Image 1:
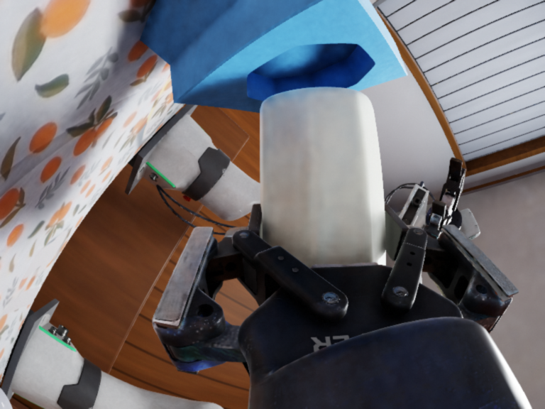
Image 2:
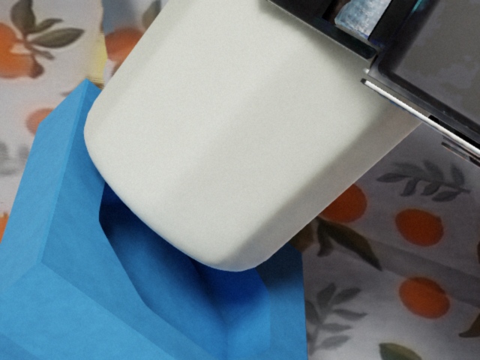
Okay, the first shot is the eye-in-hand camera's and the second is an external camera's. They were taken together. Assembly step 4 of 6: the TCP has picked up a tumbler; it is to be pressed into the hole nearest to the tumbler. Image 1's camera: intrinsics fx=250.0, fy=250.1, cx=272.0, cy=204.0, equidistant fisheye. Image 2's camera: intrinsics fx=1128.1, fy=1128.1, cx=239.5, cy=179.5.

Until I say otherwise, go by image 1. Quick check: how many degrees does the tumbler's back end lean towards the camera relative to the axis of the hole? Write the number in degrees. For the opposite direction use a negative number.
-7
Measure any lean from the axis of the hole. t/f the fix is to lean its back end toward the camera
true
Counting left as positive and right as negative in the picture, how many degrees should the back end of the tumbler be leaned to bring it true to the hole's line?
-9°
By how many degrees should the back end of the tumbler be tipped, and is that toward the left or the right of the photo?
9°, toward the right.
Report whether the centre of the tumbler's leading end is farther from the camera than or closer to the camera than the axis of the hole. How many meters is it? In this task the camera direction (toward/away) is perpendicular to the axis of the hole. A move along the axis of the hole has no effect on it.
0.0191 m farther
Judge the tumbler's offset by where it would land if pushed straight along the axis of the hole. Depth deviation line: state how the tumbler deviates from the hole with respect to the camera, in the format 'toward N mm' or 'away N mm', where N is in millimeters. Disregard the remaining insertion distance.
away 19.1 mm
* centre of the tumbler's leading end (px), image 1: (314,99)
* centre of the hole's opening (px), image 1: (310,78)
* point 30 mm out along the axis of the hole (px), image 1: (324,129)
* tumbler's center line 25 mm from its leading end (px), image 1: (317,139)
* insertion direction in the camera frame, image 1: [-0.21, -0.98, -0.04]
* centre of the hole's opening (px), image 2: (189,259)
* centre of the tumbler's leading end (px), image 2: (164,198)
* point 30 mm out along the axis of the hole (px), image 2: (259,200)
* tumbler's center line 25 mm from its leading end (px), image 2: (218,138)
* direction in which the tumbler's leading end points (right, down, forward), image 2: [-0.66, 0.71, 0.24]
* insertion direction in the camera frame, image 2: [-0.70, 0.59, 0.40]
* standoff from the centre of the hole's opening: 0.0060 m
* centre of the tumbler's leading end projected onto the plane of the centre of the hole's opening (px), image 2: (150,209)
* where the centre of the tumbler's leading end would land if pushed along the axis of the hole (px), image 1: (311,90)
